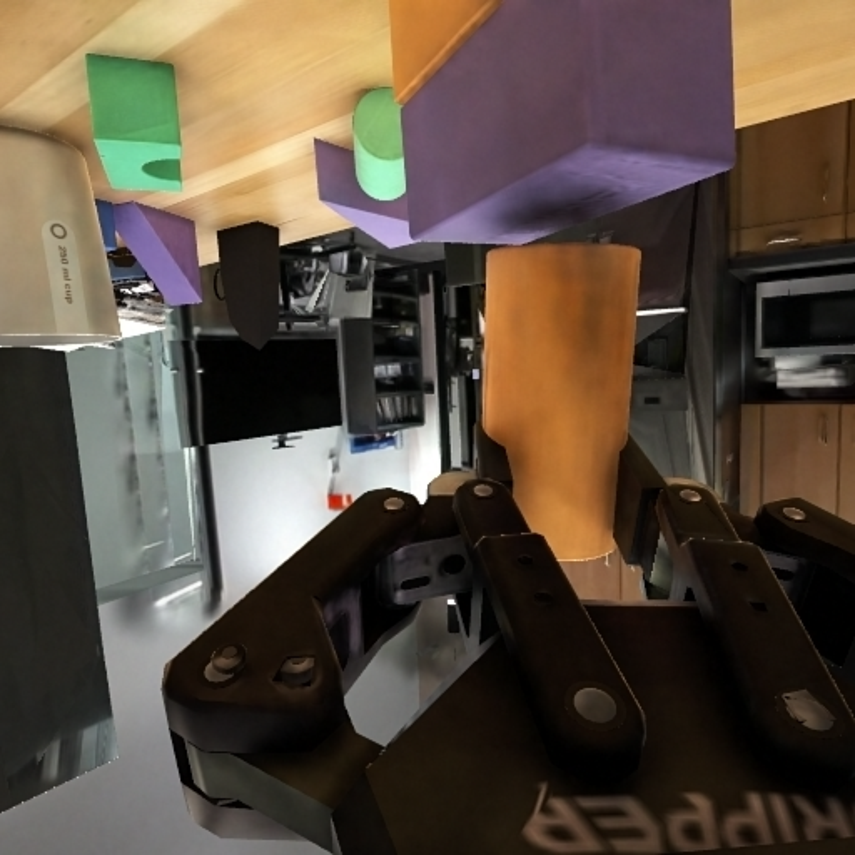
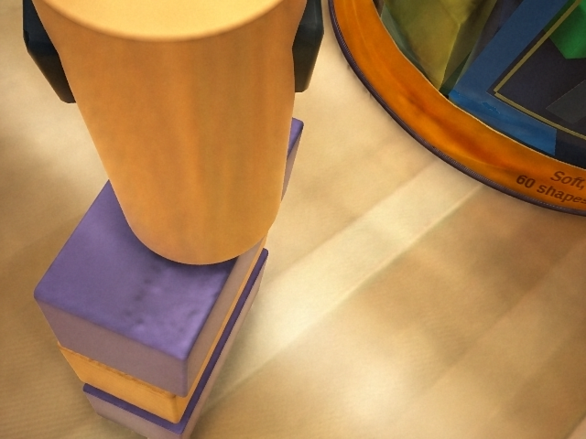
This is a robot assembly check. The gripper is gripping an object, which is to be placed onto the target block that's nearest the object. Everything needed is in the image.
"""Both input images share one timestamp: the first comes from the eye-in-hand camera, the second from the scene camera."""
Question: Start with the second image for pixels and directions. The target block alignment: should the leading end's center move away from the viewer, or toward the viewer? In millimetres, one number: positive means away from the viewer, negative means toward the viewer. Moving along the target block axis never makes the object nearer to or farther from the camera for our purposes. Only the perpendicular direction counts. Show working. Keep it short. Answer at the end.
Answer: The second image: leading end at [203, 190], target block at [183, 196]
The first image: leading end at [561, 251], target block at [545, 211]
Let g be the gap along the axis, d the offset away from the second image's camera, and s the offset to the right in the second image
s ≈ 4.7 mm
In the second image it looks 1.3 mm out along the axis: 0.52 g + 0.85 d - 0.02 s = 1.3
In the first image it looks 10.0 mm out along the axis: 0.97 g - 0.23 d + 0.05 s = 10.0
Solving: g = 9.1 mm, d = -3.9 mm
=> 3.9

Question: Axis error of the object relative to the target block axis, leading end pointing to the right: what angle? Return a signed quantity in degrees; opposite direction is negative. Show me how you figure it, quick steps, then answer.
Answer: Leading end at [203, 190]
50 mm back along its center line: [184, 52]
If it were straight, that would be at [206, 32]
The difference has a component of 22.1 px to the left
At about 6.12 px/mm, that's 22.1 / 6.12 = 3.6 mm
Its tail end leans asin(3.6 / 50) = 4° that way, so its leading end points to the right
=> 4

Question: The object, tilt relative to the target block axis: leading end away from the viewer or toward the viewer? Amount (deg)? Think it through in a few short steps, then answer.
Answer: If it were straight, the object would be seen about 32° from end-on
It's seen about 27° from end-on
Its tail end leans 32 - 27 = 5° toward the viewer, so its leading end points away from the viewer
=> Away, 5°
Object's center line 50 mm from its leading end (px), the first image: [552, 444]
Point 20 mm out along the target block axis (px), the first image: [548, 294]
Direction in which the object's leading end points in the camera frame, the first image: [0.01, -0.98, -0.18]
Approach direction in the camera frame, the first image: [-0.06, -0.99, -0.10]
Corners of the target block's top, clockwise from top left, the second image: [180, 70], [306, 120], [188, 360], [28, 292]
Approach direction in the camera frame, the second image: [-0.14, 0.49, 0.86]
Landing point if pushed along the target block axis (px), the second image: [202, 209]
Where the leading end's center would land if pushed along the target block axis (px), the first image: [560, 214]

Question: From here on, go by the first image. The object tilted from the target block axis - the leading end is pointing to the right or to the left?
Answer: Right

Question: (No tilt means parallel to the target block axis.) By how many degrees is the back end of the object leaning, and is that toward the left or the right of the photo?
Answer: 5°, toward the left.

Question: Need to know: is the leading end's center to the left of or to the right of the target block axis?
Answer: Right
